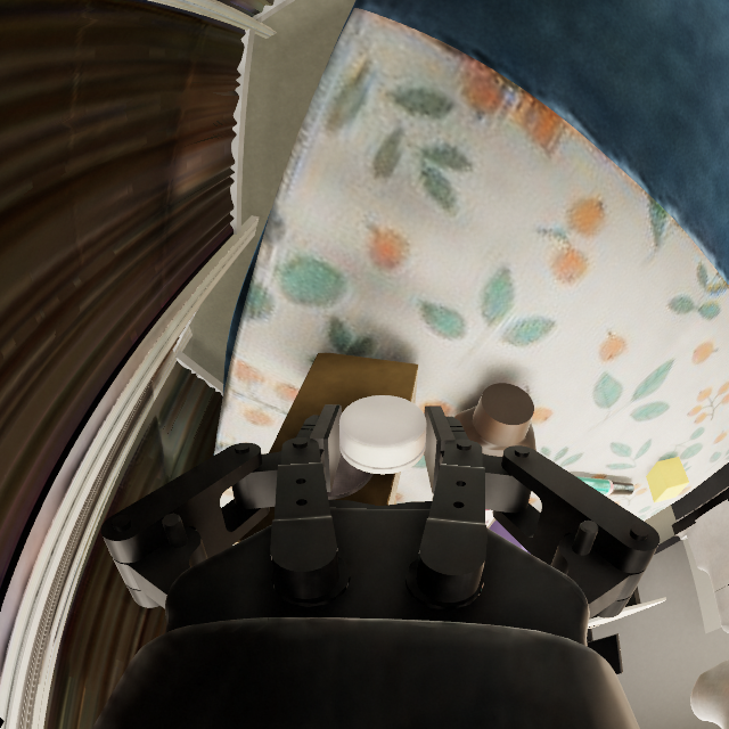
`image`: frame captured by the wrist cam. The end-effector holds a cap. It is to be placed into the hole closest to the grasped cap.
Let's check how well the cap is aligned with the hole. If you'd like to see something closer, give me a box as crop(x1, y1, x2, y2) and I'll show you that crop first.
crop(230, 260, 560, 590)
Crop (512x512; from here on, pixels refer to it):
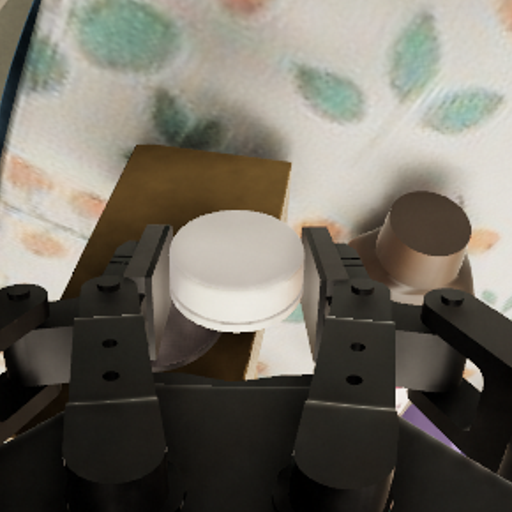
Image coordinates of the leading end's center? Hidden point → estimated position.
(236, 285)
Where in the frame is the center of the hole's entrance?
(155, 307)
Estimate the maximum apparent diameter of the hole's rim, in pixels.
134 px
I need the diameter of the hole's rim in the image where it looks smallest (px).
111 px
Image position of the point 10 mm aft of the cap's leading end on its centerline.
(236, 257)
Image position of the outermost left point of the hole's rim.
(89, 313)
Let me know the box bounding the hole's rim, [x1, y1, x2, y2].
[89, 254, 223, 366]
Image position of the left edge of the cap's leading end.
(169, 290)
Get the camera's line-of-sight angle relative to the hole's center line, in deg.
34°
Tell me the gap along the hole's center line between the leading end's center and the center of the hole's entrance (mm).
9.4 mm
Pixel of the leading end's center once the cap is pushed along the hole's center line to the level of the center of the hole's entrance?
(236, 303)
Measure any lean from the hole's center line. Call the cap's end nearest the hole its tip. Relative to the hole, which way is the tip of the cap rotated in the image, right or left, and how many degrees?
Left, 3 degrees
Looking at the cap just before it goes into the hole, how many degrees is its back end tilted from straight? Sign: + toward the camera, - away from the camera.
-13°
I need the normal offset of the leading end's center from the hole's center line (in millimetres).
23.9 mm
